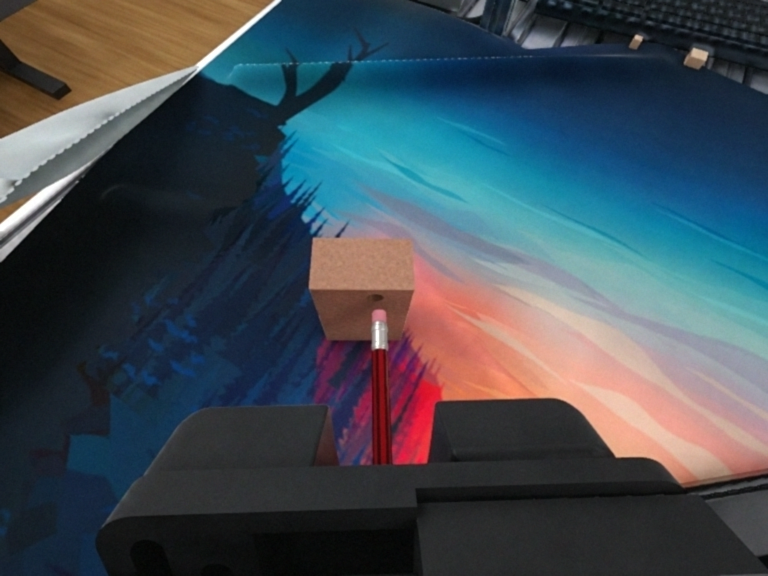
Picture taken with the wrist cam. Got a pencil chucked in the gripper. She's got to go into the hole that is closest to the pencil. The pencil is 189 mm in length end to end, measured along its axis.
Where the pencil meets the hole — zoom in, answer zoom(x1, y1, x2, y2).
zoom(340, 280, 440, 380)
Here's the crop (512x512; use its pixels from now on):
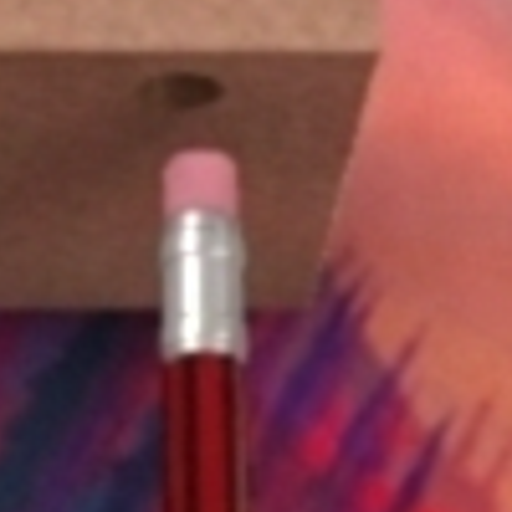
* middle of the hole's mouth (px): [180, 91]
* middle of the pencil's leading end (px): [200, 163]
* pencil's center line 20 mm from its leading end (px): [204, 345]
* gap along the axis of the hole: 7.9 mm
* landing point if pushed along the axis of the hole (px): [199, 93]
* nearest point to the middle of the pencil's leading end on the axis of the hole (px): [180, 161]
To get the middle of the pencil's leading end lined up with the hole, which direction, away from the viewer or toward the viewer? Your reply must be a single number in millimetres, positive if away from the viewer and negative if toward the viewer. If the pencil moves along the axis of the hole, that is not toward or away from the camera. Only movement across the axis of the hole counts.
-0.7
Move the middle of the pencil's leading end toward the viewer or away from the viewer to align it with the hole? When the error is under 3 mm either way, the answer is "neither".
neither
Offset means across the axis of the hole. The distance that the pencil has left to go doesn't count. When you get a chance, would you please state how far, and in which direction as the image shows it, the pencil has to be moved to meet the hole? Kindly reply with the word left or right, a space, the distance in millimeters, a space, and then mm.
left 2.0 mm
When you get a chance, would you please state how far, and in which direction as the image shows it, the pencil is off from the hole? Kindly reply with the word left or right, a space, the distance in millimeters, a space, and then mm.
right 2.0 mm
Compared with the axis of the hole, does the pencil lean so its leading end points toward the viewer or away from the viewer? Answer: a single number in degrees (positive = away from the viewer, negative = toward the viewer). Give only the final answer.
7
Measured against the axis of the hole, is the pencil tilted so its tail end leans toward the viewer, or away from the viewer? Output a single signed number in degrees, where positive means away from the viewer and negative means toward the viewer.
-7
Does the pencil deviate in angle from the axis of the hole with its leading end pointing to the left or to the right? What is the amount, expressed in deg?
1 degree left
